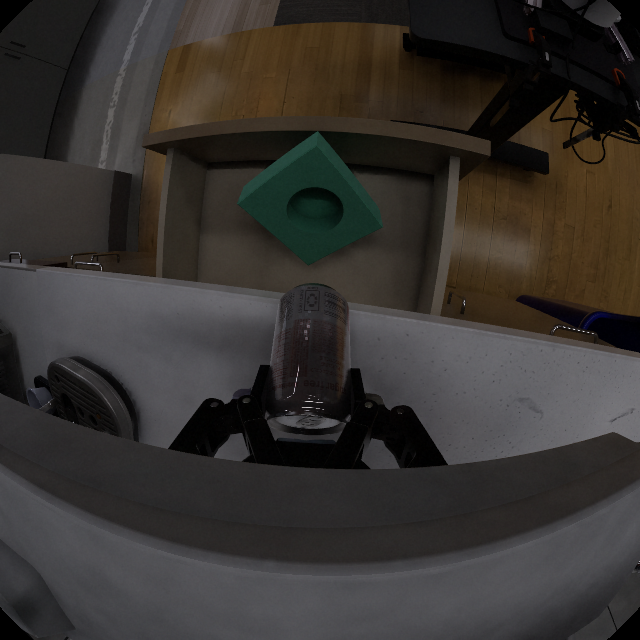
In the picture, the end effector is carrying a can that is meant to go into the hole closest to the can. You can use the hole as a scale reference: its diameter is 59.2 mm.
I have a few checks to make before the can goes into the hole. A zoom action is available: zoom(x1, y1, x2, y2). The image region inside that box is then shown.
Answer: zoom(110, 160, 500, 550)
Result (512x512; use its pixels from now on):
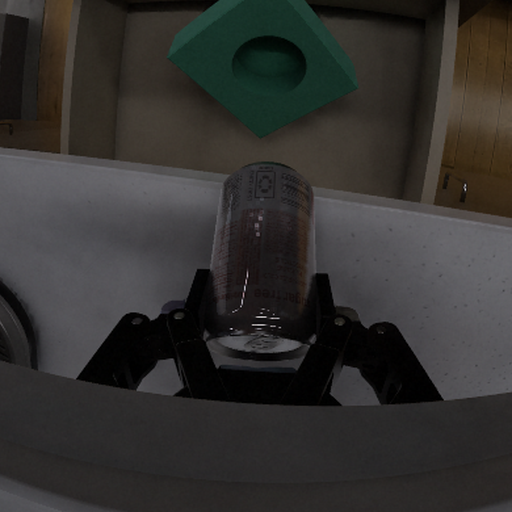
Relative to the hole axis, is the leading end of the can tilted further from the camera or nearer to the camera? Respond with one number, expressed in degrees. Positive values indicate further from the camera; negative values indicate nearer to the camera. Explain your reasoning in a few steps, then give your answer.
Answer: Leading end at (267, 185)
50 mm back along its center line: (263, 255)
If it were straight, that would be at (265, 255)
The difference has a component of 0.6 px nearer to the camera
At about 0.81 px/mm, that's 0.6 / 0.81 = 0.7 mm
Its tail end leans asin(0.7 / 50) = 1° that way, so its leading end points further from the camera
Final answer: 1
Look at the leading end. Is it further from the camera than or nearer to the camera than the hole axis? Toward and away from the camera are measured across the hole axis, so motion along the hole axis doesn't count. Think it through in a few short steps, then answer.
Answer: Leading end at (267, 185), hole at (269, 67)
Gap along the axis ≈ 106.1 mm
Pushed straight in, it lands at (272, 82)
Its miss has a component of 14.9 px further from the camera
Scale that way ≈ 0.99 px/mm
Offset = 14.9 / 0.99 = 15.1 mm
Final answer: Further
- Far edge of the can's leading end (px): (266, 206)
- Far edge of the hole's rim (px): (267, 95)
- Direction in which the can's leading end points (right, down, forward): [0.03, -0.82, 0.57]
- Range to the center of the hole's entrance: 31.4 cm
